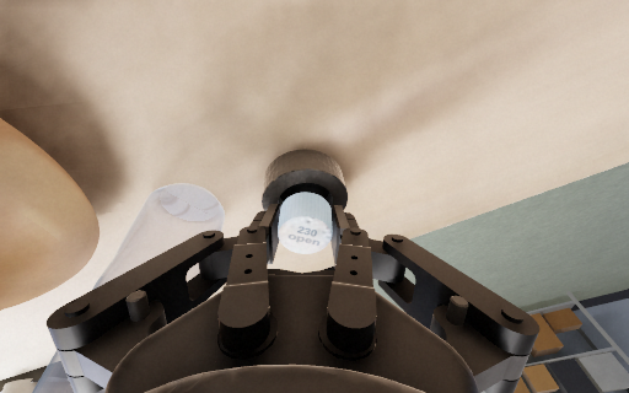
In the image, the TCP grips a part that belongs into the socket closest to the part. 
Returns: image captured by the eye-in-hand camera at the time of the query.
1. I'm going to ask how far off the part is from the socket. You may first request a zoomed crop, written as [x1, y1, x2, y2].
[240, 130, 370, 260]
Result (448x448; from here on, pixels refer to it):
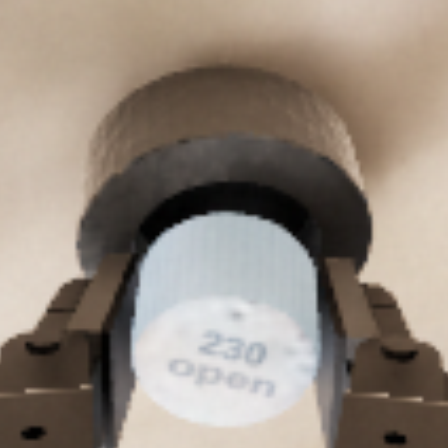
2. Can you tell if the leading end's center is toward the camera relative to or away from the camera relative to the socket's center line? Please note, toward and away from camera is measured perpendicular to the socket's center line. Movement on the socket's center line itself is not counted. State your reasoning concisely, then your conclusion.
Leading end at (228, 282), socket at (227, 253)
Gap along the axis ≈ 3.7 mm
Pushed straight in, it lands at (227, 268)
Its miss has a component of 15.2 px away from the camera
Scale that way ≈ 3.57 px/mm
Offset = 15.2 / 3.57 = 4.3 mm
Final answer: Away
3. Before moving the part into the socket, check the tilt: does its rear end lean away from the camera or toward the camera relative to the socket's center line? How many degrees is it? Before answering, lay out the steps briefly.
If it were straight, the part would be seen about 47° from end-on
It's seen about 40° from end-on
Its rear end leans 47 - 40 = 7° toward the camera, so its leading end points away from the camera
Final answer: 7° toward
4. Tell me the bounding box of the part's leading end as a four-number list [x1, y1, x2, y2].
[140, 210, 316, 345]
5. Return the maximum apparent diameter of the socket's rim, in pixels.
189
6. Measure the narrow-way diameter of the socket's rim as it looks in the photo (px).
132
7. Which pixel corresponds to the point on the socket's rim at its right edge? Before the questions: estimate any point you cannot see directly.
(320, 244)
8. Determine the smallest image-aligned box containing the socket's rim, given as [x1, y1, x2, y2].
[132, 181, 320, 314]
